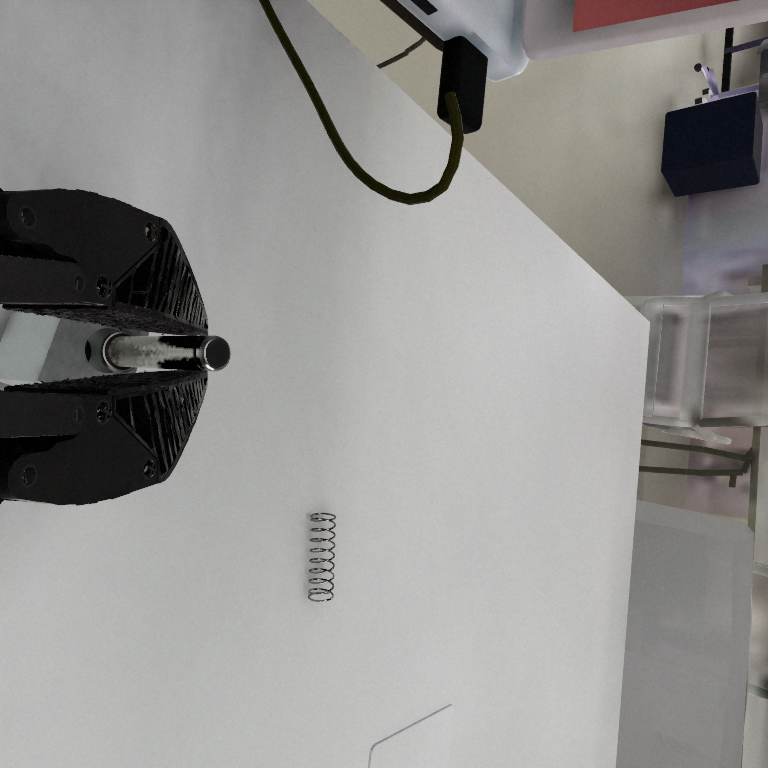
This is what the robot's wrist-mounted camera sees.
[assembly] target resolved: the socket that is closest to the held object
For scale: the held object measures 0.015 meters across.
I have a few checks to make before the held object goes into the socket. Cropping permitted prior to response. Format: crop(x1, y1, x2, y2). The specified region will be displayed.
crop(30, 270, 180, 420)
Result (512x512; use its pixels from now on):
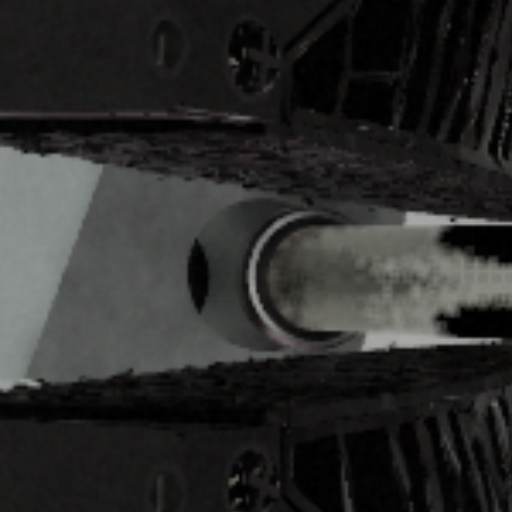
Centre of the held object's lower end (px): (305, 278)
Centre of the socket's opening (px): (266, 275)
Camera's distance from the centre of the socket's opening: 22.6 cm
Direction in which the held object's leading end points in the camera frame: [-0.79, -0.05, 0.62]
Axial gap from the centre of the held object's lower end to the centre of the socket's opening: 1 mm
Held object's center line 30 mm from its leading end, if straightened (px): (461, 277)
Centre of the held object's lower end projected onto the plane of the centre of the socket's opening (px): (301, 278)

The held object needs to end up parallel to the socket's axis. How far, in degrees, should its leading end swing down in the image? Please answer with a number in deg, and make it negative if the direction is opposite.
1

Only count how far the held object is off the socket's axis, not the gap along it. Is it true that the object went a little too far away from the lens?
Yes

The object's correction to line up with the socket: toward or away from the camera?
Toward
